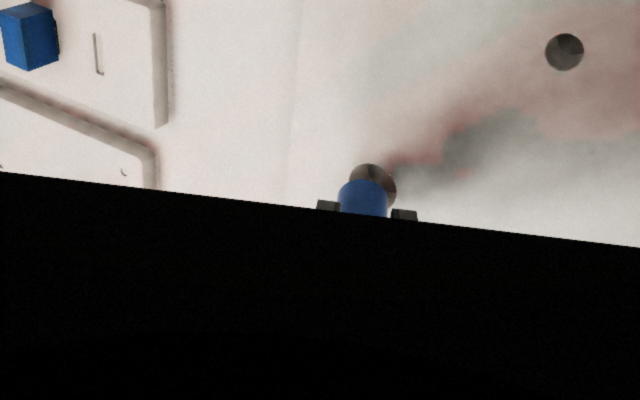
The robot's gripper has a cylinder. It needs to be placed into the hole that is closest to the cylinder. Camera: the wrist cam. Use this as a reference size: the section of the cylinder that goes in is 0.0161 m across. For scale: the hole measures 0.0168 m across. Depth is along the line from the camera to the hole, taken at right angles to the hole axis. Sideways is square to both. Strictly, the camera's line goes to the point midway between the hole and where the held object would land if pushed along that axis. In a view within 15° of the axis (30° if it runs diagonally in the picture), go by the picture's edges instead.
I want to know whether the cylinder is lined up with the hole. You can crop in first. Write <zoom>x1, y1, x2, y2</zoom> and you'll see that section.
<zoom>310, 150, 420, 260</zoom>
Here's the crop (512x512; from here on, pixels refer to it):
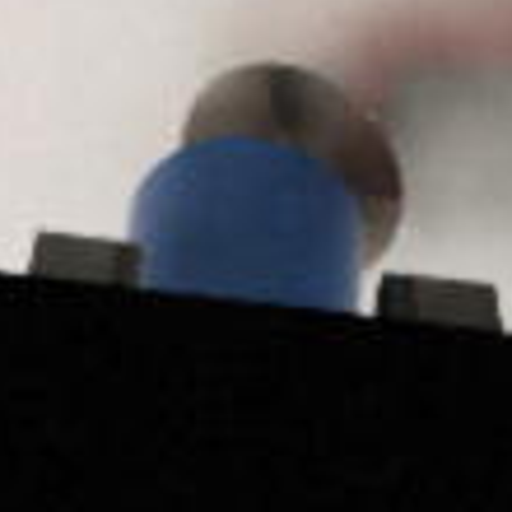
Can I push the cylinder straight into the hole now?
No. Swing the cylinder's back end 24.2 degrees up in the image and 6.3 degrees away from the camera, pivoting on its leading end. Then push it straight in.
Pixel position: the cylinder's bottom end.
[245, 225]
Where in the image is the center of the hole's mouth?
[289, 175]
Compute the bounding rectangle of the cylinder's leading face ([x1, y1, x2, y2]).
[129, 131, 363, 313]
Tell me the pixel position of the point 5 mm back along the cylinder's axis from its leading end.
[241, 273]
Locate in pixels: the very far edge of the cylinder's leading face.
[179, 297]
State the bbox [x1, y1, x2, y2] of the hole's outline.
[182, 63, 400, 282]
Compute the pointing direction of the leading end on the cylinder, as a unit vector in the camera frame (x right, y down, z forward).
[0.11, -0.64, 0.76]
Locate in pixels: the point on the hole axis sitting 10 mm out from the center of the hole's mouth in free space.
[224, 240]
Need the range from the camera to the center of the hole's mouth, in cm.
21.3 cm
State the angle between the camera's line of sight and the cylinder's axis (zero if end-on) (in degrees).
39.7 degrees
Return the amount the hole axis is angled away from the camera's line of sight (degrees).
37.5 degrees
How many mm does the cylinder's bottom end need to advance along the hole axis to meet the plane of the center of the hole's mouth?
7.0 mm
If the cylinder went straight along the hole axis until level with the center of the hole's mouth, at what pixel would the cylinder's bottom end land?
[290, 180]
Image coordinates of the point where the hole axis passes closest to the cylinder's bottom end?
[244, 220]
